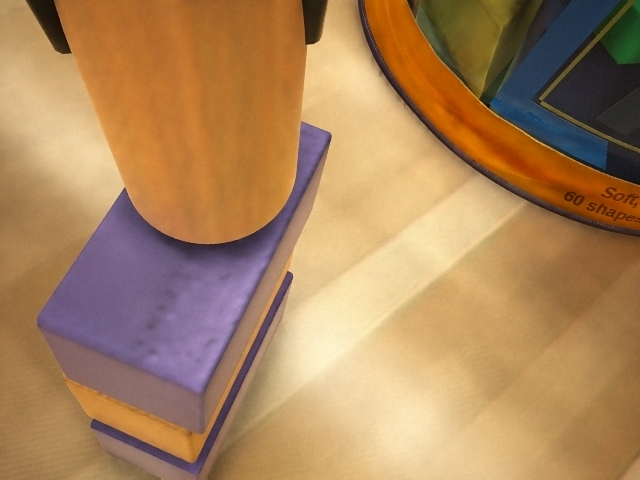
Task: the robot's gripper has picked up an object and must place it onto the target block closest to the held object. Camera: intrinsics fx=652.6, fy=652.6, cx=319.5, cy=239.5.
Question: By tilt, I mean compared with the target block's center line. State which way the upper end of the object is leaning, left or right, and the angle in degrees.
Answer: Left, 4.2 degrees
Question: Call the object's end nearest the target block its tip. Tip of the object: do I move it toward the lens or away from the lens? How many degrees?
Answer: Toward the lens, 4.9°
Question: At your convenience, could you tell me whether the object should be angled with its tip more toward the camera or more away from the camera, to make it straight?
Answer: Toward
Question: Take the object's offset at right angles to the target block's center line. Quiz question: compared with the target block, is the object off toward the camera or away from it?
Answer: Away from it
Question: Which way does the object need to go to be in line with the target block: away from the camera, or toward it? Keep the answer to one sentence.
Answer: It needs to go toward the camera.
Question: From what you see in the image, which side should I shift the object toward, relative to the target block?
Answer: The left
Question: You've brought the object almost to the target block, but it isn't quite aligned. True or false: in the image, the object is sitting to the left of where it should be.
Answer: False
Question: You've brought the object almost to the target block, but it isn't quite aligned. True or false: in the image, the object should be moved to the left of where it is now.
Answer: True
